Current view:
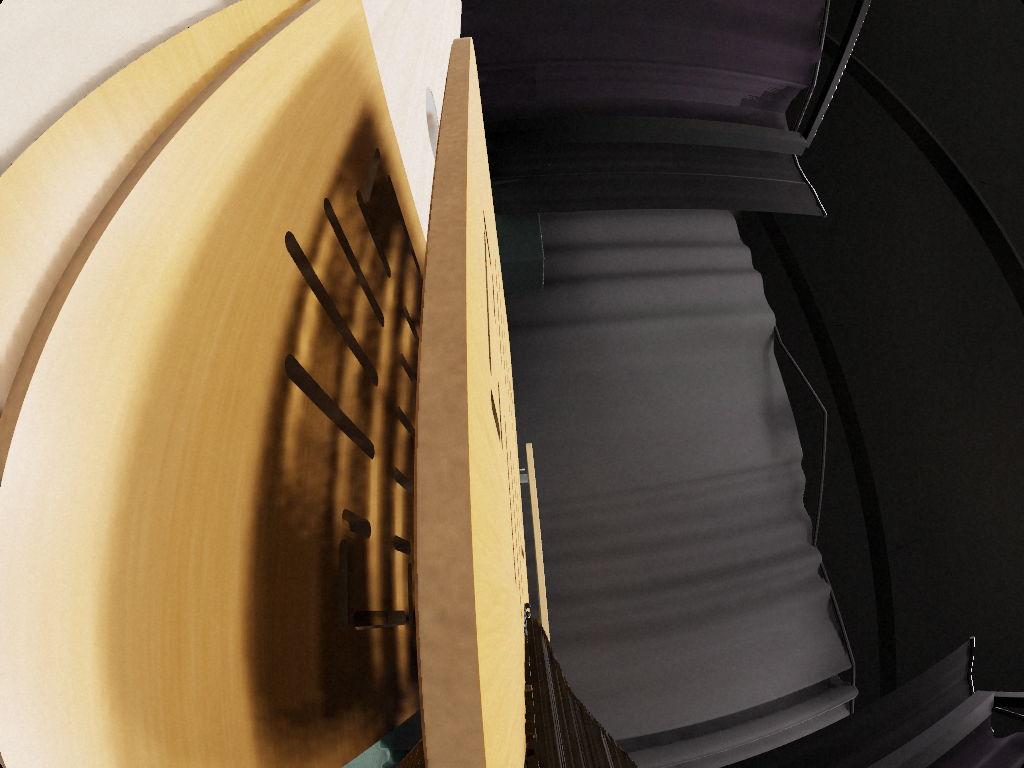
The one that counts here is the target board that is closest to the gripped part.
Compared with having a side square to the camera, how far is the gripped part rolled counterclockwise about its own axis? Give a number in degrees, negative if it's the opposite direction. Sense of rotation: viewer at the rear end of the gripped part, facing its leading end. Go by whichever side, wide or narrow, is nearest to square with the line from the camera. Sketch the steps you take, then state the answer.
Across its leading end, its midline runs from (483, 229) to (509, 716)
Square to the camera, that would run from (473, 171) to (514, 672)
So it's rolled about 24° clockwise
=> -24
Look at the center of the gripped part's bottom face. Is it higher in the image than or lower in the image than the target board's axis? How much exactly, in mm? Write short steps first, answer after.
Leading end at (491, 422), target board at (388, 389)
Gap along the axis ≈ 20.6 mm
Pushed straight on, it lands at (410, 428)
Its miss has a component of 41.1 px down in the image
Scale that way ≈ 4.25 px/mm
Offset = 41.1 / 4.25 = 9.7 mm
=> Lower, 9.7 mm
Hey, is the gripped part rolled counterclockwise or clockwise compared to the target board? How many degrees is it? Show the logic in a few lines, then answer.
Across its leading end, its midline runs from (483, 229) to (509, 716)
Matched to the target board, that would run from (483, 229) to (509, 716)
So it's rolled about 0°
=> 0°
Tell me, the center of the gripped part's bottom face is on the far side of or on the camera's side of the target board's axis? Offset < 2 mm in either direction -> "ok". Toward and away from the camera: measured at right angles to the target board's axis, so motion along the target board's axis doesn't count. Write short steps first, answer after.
Leading end at (491, 422), target board at (388, 389)
Gap along the axis ≈ 20.6 mm
Pushed straight on, it lands at (410, 428)
Its miss has a component of 18.2 px away from the camera
Scale that way ≈ 1.17 px/mm
Offset = 18.2 / 1.17 = 15.6 mm
=> Far side
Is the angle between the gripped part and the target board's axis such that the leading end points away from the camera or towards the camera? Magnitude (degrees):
0°
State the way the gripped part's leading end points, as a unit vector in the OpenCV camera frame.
[-1.00, 0.09, 0.02]
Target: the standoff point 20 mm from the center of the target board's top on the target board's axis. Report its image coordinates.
(479, 380)
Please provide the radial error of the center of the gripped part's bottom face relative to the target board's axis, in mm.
18.3 mm
